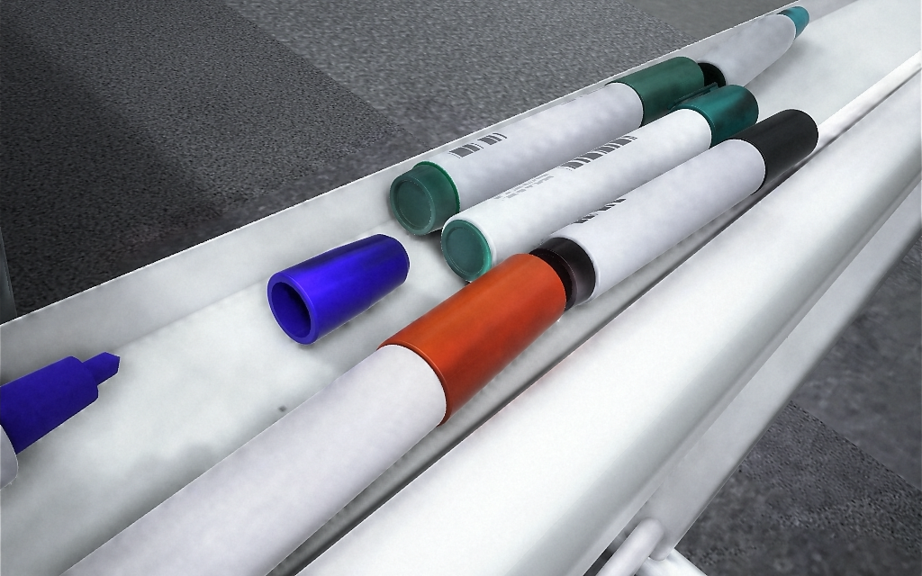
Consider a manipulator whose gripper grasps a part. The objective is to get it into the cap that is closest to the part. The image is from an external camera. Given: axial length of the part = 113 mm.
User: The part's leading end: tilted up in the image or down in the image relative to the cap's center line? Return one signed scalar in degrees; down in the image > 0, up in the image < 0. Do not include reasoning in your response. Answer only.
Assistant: -4
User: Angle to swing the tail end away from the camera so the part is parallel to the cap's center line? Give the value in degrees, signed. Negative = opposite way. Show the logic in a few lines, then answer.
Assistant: If it were straight, the part would be seen about 73° from end-on
It's seen about 65° from end-on
Its tail end leans 73 - 65 = 8° closer to the camera, so its leading end points farther from the camera
Answer: 8
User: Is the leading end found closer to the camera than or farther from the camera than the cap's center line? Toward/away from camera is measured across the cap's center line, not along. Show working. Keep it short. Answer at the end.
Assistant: Leading end at (120, 357), cap at (290, 310)
Gap along the axis ≈ 33.3 mm
Pushed straight in, it lands at (285, 277)
Its miss has a component of 10.4 px closer to the camera
Scale that way ≈ 2.62 px/mm
Offset = 10.4 / 2.62 = 4.0 mm
Answer: Closer
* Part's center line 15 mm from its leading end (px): (32, 406)
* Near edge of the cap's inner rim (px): (305, 303)
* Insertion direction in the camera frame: [0.65, -0.39, 0.65]
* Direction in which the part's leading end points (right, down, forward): [0.53, -0.41, 0.74]
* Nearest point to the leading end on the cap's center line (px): (130, 392)
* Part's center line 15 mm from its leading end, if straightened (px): (25, 402)
